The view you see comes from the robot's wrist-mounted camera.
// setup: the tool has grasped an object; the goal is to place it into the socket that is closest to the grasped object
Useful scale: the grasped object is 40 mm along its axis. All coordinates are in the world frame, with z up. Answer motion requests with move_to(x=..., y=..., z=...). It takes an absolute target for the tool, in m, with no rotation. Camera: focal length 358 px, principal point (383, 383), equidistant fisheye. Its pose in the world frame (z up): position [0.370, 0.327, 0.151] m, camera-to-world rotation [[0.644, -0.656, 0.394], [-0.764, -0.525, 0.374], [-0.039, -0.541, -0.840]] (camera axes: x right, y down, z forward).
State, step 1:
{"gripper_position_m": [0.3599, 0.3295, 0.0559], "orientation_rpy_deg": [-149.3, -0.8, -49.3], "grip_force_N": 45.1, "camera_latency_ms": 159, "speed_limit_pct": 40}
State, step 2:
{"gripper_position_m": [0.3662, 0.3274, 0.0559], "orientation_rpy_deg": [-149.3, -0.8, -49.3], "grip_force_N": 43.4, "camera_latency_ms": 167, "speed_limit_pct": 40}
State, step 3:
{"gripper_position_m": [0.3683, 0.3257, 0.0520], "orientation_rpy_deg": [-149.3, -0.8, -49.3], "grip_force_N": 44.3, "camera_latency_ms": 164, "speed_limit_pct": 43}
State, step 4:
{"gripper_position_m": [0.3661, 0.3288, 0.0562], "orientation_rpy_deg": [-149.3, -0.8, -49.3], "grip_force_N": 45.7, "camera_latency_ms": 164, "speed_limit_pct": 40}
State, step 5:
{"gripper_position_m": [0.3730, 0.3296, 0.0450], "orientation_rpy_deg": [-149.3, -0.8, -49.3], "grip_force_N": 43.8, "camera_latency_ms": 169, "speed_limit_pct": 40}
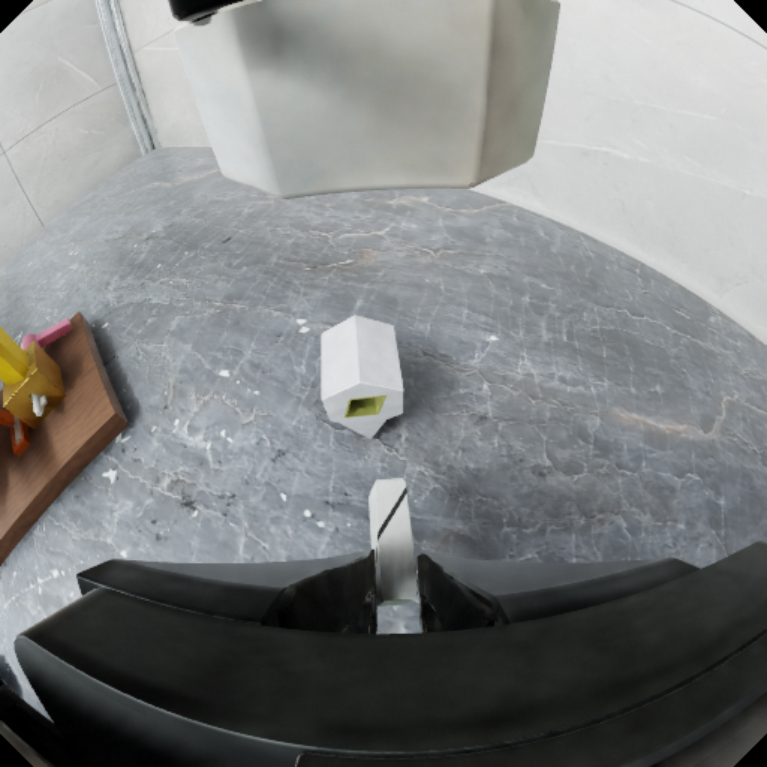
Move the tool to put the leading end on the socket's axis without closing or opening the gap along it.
move_to(x=0.3693, y=0.3332, z=0.0409)

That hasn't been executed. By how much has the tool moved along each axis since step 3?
[0.0047, 0.0039, -0.0070]
